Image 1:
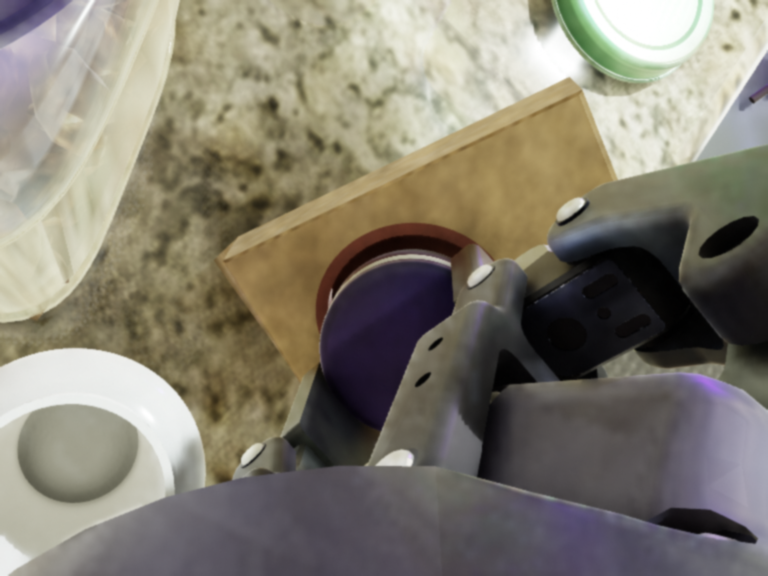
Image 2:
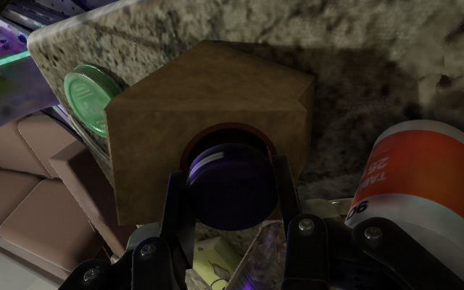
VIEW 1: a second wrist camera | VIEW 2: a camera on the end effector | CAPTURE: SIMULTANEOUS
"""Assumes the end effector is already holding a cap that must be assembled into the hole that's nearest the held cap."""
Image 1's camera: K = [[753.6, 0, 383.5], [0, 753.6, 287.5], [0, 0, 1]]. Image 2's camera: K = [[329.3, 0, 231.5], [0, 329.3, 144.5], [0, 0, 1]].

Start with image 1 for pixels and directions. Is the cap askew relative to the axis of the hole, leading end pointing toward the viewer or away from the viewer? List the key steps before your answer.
If it were straight, the cap would be seen about 28° from end-on
It's seen about 18° from end-on
Its tail end leans 28 - 18 = 10° toward the viewer, so its leading end points away from the viewer
Final answer: Away
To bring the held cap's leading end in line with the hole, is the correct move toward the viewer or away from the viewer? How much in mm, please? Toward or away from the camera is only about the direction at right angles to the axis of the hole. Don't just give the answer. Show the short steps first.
Image 1: leading end at (412, 332), hole at (413, 315)
Image 2: leading end at (231, 178), hole at (229, 168)
Let g be the gap along the axis, d the offset away from image 1's camera, and s the offset to the right in image 1
s ≈ -0.1 mm
In image 1 it looks 4.0 mm out along the axis: 0.45 g + 0.89 d = 4.0
In image 2 it looks 4.9 mm out along the axis: 0.5 g - 0.66 d - 0.57 s = 4.9
Solving: g = 9.4 mm, d = -0.2 mm
Final answer: Away, 0.2 mm
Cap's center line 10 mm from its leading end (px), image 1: (411, 347)
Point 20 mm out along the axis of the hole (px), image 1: (412, 357)
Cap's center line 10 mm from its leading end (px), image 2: (232, 193)
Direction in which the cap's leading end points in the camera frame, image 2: [-0.03, -0.56, 0.83]
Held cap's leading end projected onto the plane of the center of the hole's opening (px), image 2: (229, 168)
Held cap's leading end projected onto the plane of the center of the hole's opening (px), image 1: (413, 314)
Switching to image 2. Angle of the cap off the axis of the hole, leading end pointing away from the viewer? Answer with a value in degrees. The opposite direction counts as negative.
-8
